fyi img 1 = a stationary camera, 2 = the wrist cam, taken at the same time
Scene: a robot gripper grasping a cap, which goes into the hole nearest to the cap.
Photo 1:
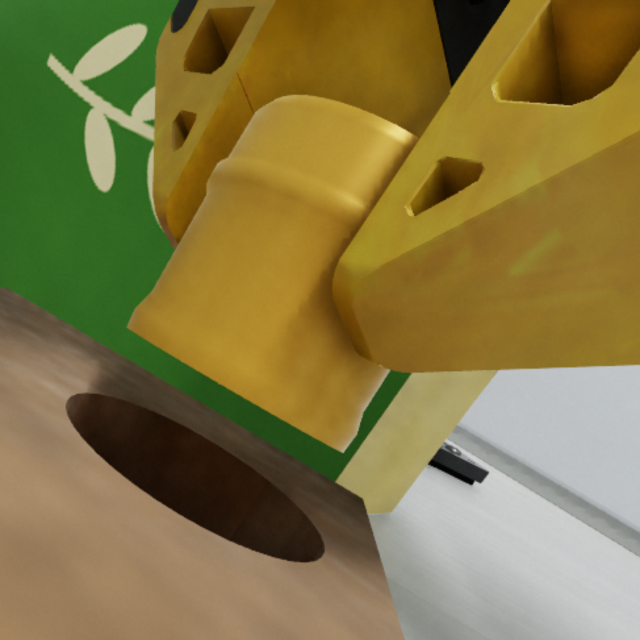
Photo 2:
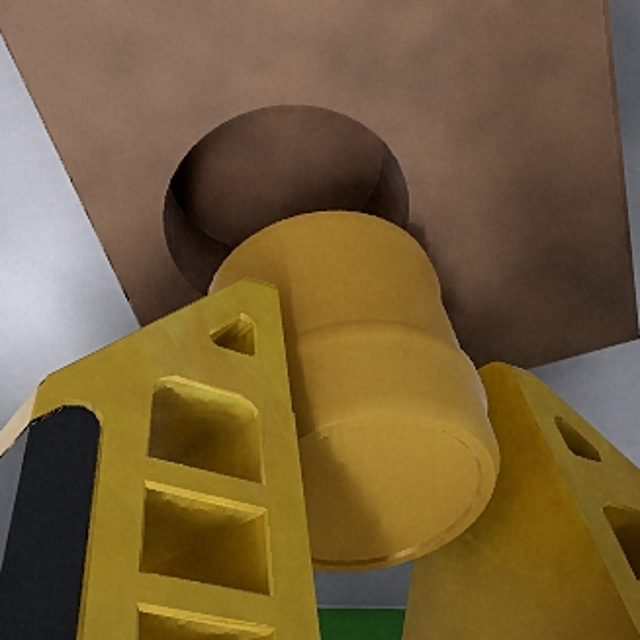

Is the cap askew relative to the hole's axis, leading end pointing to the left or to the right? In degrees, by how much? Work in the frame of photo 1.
0°
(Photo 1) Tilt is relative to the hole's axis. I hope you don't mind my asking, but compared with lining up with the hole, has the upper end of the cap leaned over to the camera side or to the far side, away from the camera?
Far side
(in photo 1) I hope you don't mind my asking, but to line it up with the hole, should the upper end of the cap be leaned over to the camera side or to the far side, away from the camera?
Camera side
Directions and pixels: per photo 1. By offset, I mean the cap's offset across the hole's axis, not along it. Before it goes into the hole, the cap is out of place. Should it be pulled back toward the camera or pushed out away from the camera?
Pulled back
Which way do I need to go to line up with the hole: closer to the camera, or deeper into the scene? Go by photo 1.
Closer to the camera.
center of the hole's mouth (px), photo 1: (195, 468)
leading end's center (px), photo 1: (232, 388)
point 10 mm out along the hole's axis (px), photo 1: (235, 402)
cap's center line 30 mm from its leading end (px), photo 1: (352, 189)
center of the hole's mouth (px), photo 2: (286, 219)
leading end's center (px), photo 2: (320, 303)
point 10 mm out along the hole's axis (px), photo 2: (293, 255)
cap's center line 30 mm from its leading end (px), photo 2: (362, 472)
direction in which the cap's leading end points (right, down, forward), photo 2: [-0.11, -0.61, 0.79]
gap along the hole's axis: 10.0 mm
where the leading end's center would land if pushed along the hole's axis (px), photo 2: (312, 266)
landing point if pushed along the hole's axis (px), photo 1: (196, 448)
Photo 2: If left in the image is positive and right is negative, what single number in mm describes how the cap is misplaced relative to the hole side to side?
-2.3 mm
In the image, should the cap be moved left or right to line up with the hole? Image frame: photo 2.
Left
